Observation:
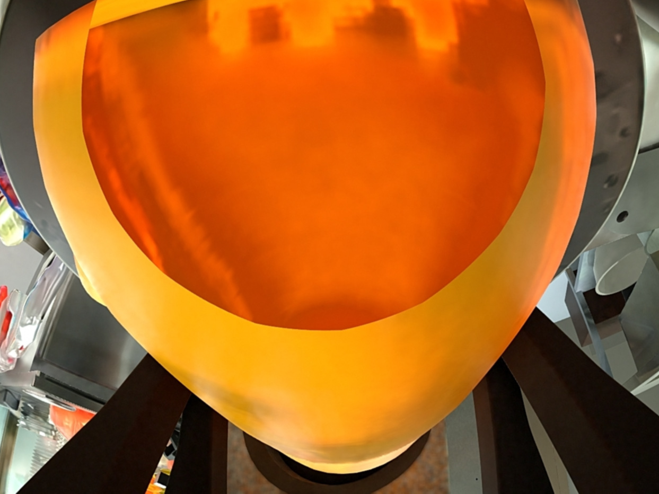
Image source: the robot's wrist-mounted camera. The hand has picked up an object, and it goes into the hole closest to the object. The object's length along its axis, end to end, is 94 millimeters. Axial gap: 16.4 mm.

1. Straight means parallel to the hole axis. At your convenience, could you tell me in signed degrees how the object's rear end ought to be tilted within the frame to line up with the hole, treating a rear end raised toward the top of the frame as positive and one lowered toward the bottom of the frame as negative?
-8°
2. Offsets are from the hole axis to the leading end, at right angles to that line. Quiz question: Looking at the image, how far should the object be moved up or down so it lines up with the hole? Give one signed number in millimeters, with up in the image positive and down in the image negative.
-1 mm
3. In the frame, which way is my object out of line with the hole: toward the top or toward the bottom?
top
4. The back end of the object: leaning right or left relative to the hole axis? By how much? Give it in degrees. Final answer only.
right, 1°
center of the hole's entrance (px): x=336, y=415
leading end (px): x=351, y=400
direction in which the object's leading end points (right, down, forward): [0.09, 0.74, 0.66]
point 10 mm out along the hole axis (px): x=332, y=408
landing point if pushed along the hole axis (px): x=353, y=412
